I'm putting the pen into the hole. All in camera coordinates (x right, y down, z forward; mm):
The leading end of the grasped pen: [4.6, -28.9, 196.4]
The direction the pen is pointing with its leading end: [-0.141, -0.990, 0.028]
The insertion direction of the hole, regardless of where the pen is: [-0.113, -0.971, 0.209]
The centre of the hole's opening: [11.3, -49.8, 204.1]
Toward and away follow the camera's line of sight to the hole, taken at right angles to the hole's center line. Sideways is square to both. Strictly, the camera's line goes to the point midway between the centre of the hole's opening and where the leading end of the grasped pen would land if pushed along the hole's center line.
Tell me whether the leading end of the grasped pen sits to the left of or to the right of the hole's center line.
Left

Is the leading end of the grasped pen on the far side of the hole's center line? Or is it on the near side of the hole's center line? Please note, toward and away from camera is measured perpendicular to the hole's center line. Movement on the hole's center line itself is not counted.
Near side

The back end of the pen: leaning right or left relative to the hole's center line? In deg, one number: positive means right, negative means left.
+1

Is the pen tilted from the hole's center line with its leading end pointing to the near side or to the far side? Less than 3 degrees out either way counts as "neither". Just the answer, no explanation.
Near side
